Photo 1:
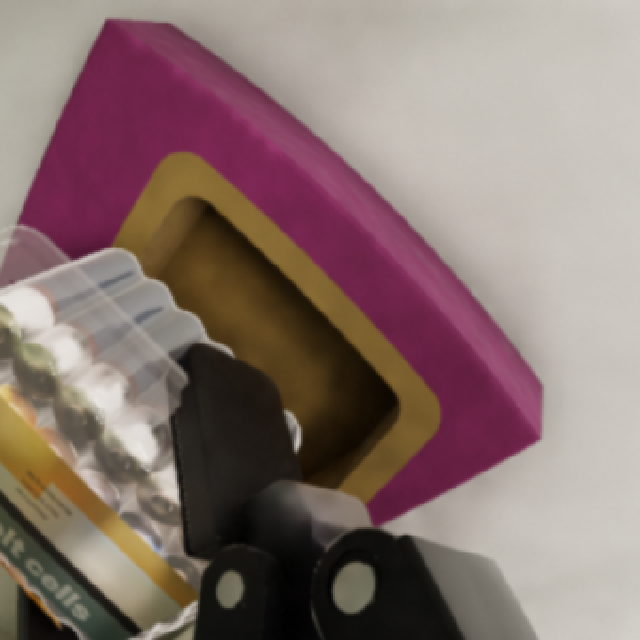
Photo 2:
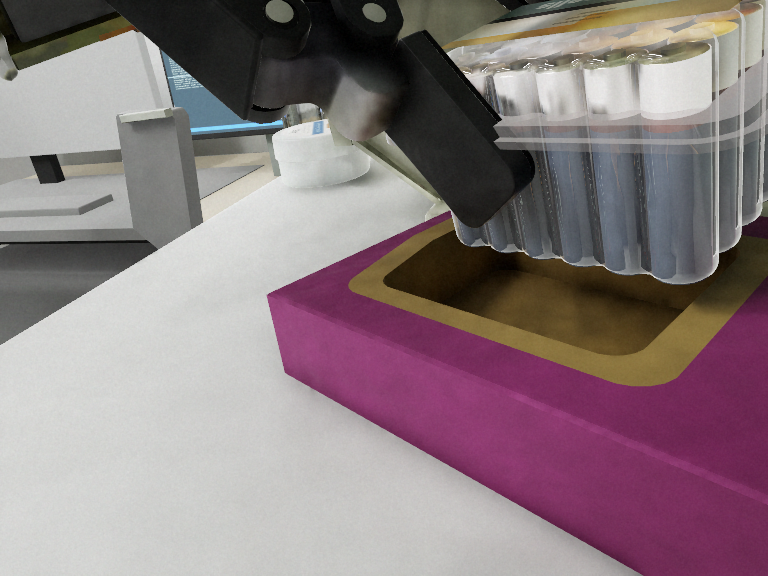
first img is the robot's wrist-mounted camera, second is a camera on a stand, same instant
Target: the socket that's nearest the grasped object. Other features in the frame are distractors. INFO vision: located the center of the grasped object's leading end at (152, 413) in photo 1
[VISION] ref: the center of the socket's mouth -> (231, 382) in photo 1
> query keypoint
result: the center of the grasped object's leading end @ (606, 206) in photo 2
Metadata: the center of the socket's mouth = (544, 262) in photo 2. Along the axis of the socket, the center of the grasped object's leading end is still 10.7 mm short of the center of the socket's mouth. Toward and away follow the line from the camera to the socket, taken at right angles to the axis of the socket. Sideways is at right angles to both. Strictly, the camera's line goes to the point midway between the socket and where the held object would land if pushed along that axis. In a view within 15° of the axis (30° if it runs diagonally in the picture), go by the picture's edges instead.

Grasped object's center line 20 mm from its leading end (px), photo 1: (109, 453)
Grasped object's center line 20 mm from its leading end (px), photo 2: (598, 126)
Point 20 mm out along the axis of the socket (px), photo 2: (543, 182)
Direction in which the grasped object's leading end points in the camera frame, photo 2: [0.28, 0.83, 0.49]
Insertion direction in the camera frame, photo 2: [0.13, 0.90, 0.42]
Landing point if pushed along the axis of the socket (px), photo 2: (605, 247)
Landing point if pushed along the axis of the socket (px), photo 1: (177, 392)

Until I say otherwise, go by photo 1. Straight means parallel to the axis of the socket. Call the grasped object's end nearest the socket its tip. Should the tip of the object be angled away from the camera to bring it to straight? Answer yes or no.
no

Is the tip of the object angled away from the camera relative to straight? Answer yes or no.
yes

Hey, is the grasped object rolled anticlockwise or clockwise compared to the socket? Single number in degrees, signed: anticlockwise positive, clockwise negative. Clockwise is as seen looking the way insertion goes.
-1

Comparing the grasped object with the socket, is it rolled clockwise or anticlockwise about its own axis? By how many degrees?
1 degree clockwise

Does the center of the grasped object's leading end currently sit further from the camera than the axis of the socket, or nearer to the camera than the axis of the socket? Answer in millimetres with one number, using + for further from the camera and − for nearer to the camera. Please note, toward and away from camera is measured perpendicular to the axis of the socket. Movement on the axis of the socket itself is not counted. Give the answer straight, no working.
+15.7
